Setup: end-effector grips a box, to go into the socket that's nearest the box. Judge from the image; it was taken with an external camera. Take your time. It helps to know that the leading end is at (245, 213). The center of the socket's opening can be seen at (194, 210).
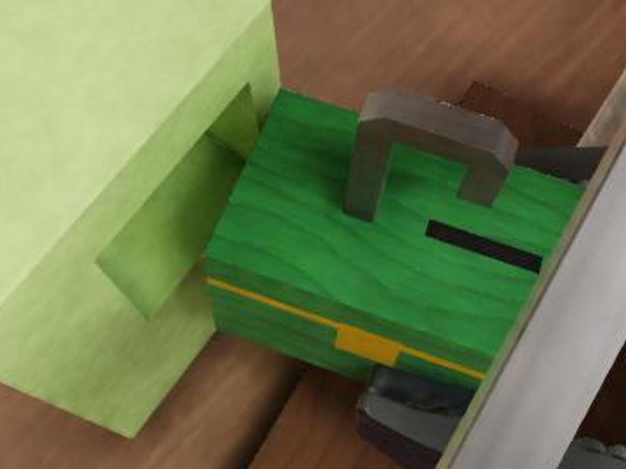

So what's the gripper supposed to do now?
Swing the box's back end 15 degrees down in the image and 5 degrees closer to the camera, pivoting on its leading end. Turn it 7 degrees counterclockwise, as seen from its back end. Shift the box 5 mm down in the image and 2 mm closer to the camera. Then slide it straight in.
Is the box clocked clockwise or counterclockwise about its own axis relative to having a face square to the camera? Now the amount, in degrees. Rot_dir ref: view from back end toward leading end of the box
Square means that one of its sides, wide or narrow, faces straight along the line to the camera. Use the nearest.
Clockwise, 24 degrees
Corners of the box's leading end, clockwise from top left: (280, 86), (277, 183), (214, 329), (201, 254)
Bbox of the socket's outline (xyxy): [93, 80, 266, 321]
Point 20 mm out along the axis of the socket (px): (288, 275)
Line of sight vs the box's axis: 79 degrees
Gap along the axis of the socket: 7 mm
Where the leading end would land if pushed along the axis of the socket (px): (213, 191)
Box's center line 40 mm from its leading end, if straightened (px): (440, 347)
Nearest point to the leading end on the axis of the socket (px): (227, 233)
